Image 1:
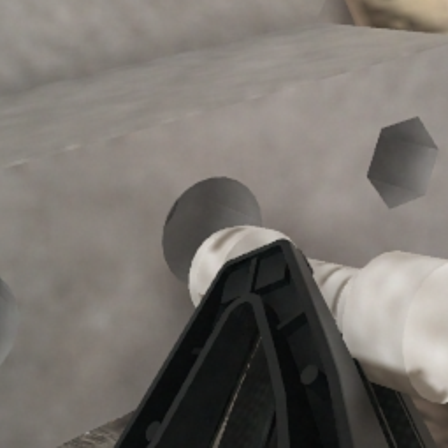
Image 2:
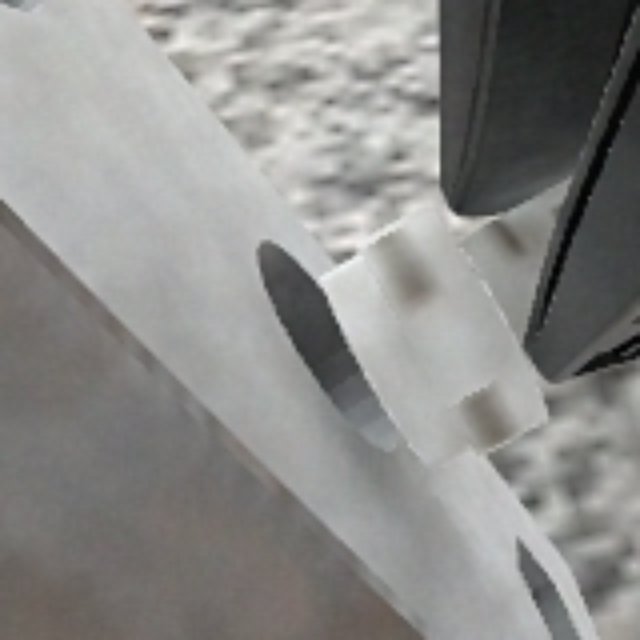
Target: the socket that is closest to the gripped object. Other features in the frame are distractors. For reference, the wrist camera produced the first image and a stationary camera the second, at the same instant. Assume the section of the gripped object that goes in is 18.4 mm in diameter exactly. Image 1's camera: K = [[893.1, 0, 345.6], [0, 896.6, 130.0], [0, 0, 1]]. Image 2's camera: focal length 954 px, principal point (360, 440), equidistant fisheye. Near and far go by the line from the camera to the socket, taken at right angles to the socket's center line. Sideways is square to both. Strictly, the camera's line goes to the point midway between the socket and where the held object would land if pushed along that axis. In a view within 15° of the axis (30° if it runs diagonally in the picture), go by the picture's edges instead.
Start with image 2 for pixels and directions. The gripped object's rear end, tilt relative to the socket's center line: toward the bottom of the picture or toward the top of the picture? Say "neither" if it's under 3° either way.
neither
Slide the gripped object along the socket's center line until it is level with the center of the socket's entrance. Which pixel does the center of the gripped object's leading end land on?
(340, 396)
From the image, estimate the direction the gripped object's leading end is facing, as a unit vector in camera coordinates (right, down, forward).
[-0.86, 0.49, 0.11]
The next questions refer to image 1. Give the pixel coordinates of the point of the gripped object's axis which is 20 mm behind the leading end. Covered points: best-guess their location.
(299, 293)
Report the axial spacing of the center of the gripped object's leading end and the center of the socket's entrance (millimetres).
2.8
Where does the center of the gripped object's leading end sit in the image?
(227, 275)
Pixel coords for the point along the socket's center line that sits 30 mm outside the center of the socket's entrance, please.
(312, 280)
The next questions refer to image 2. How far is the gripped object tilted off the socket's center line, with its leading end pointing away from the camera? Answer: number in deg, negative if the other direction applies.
-8
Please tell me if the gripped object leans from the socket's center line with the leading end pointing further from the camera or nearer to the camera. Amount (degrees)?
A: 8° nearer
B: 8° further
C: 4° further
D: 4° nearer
A
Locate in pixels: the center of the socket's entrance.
(330, 343)
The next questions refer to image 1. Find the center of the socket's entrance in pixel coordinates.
(214, 232)
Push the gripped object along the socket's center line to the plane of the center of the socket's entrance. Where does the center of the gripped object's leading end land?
(219, 270)
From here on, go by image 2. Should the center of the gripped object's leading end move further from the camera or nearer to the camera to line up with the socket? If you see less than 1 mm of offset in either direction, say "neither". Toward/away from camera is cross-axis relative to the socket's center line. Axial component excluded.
Further
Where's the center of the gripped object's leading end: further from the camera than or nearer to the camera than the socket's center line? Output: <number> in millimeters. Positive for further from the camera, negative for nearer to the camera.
-6.2
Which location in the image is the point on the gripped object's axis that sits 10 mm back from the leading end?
(487, 311)
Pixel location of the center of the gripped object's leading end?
(371, 377)
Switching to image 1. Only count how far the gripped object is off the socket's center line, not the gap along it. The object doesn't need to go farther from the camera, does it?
No, it doesn't.
